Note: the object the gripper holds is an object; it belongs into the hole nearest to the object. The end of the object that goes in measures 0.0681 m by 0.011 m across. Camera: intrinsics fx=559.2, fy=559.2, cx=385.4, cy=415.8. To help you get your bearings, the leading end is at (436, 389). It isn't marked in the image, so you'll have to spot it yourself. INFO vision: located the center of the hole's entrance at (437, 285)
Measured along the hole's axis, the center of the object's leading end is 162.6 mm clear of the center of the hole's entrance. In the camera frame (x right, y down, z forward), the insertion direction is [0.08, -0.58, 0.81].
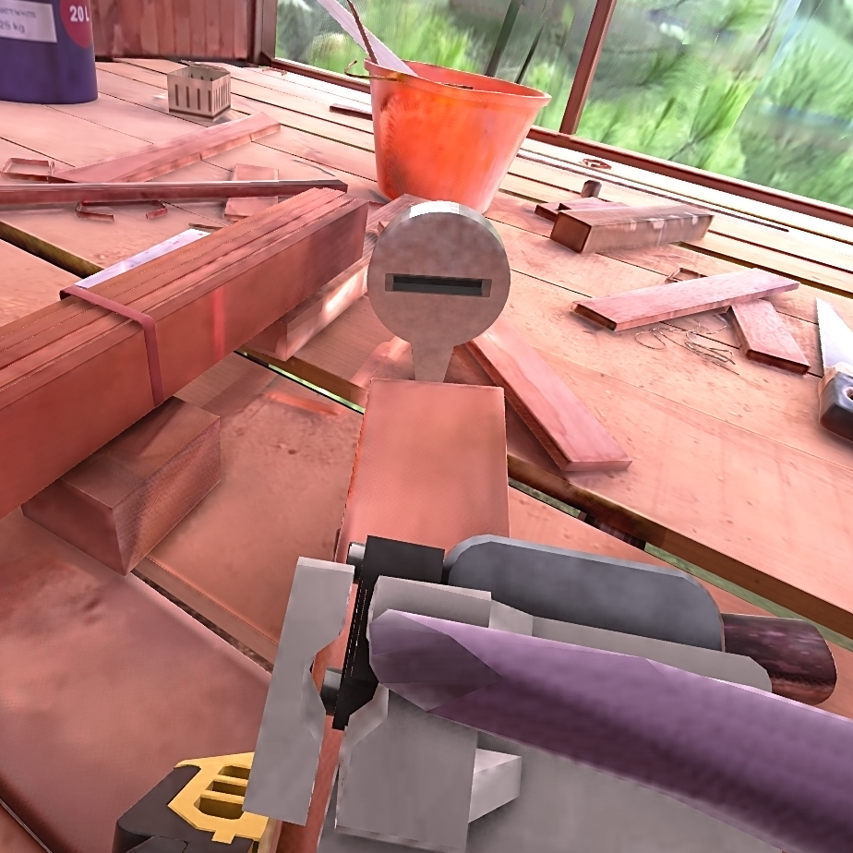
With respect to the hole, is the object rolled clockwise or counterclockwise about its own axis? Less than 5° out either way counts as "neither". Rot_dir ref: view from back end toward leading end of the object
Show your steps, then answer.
Across its leading end, its midline runs from (371, 384) to (502, 394)
Matched to the hole, that would run from (371, 384) to (502, 394)
So it's rolled about 0°
Final answer: neither
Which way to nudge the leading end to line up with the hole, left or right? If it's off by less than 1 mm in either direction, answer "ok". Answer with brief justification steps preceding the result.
Leading end at (436, 389), hole at (437, 285)
Gap along the axis ≈ 162.6 mm
Pushed straight in, it lands at (438, 272)
Its miss has a component of 0.5 px right
Scale that way ≈ 1.32 px/mm
Offset = 0.5 / 1.32 = 0.4 mm
Final answer: ok
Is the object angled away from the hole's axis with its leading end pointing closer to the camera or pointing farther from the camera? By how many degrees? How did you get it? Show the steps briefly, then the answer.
If it were straight, the object would be seen about 33° from end-on
It's seen about 38° from end-on
Its back end leans 38 - 33 = 5° farther from the camera, so its leading end points closer to the camera
Final answer: 5° closer
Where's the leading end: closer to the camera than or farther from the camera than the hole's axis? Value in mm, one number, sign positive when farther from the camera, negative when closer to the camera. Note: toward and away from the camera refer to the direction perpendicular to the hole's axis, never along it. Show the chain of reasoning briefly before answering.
Leading end at (436, 389), hole at (437, 285)
Gap along the axis ≈ 162.6 mm
Pushed straight in, it lands at (438, 272)
Its miss has a component of 12.6 px closer to the camera
Scale that way ≈ 1.26 px/mm
Offset = 12.6 / 1.26 = 10.0 mm
Final answer: -10.0
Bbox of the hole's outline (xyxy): [391, 274, 484, 295]
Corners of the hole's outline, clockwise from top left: (392, 274), (484, 280), (482, 295), (391, 290)
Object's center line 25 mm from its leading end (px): (434, 421)
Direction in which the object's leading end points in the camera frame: [0.10, -0.65, 0.75]
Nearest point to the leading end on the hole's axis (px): (435, 405)
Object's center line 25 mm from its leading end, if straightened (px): (435, 417)
